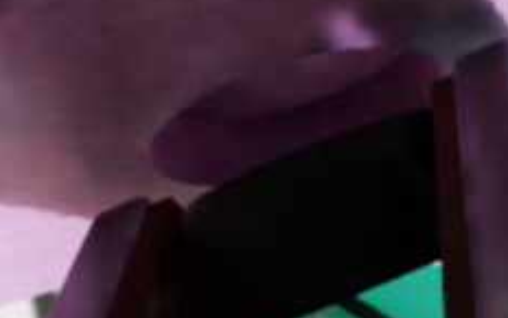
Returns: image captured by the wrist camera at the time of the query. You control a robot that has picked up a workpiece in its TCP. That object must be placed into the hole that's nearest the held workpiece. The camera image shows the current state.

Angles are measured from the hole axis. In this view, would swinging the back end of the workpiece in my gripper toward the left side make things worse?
No
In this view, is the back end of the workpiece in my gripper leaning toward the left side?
No
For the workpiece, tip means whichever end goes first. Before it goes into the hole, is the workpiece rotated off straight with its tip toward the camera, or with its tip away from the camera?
It's rotated with its tip toward the camera.
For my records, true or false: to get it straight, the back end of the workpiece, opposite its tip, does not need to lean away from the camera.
True
